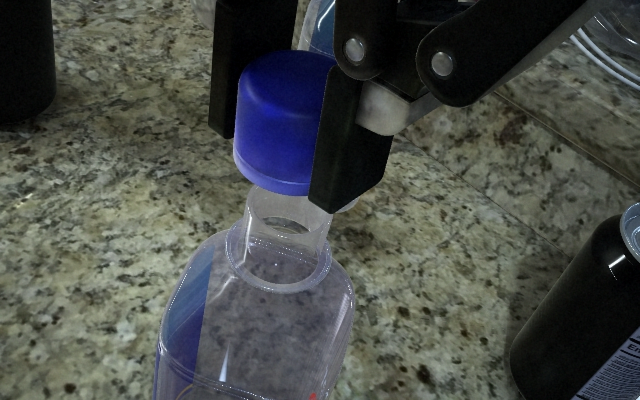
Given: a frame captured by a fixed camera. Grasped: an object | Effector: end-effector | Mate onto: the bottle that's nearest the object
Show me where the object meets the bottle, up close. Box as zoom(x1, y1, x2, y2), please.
zoom(170, 70, 430, 330)
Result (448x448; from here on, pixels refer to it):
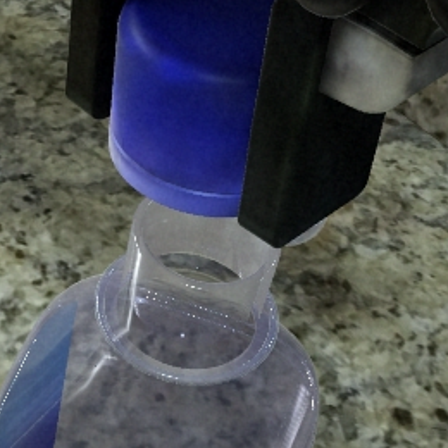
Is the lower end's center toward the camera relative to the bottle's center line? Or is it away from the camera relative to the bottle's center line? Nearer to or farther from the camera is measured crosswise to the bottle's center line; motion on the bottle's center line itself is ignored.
Toward
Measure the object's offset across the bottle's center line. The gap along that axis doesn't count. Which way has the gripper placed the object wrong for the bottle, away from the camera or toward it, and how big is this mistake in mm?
Toward the camera, 6.3 mm.
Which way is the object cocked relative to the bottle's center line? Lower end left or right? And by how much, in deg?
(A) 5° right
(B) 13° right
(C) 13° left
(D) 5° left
A
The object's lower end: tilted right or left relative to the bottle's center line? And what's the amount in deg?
5° right
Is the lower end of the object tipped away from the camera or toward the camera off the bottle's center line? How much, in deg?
1° toward
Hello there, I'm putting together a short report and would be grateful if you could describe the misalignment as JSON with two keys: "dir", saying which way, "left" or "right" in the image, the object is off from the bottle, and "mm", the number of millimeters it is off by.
{"dir": "left", "mm": 2.6}
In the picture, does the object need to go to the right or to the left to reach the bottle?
It needs to go to the right.
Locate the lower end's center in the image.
(212, 148)
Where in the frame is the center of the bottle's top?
(207, 234)
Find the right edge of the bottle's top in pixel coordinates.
(281, 253)
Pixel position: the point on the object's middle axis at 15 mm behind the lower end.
(223, 65)
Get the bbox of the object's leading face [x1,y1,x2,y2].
[109, 87, 314, 219]
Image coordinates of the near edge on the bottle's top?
(193, 289)
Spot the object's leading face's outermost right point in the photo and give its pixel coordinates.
(314, 168)
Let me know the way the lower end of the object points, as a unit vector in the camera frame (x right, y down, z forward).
[-0.13, 0.73, 0.67]
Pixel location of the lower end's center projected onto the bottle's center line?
(235, 127)
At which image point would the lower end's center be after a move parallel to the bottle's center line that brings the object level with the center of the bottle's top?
(185, 256)
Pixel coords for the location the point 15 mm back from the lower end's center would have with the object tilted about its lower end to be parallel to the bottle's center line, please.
(232, 69)
